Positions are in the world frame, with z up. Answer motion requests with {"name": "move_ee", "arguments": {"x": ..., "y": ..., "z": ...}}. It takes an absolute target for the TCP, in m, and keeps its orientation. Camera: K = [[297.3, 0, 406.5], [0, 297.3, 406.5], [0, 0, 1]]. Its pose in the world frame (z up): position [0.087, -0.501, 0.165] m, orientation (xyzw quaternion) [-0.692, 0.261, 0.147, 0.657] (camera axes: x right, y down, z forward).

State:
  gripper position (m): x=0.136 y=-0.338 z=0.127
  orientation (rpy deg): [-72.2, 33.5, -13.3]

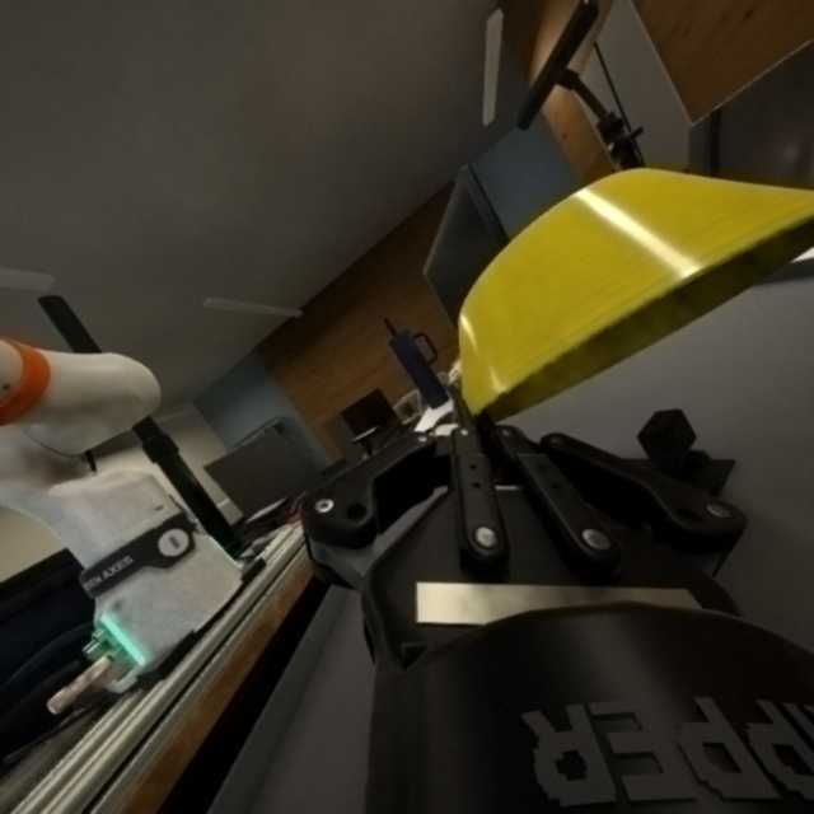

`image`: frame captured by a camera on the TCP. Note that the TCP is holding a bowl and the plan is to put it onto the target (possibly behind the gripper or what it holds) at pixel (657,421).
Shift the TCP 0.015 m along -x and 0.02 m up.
{"name": "move_ee", "arguments": {"x": 0.121, "y": -0.338, "z": 0.147}}
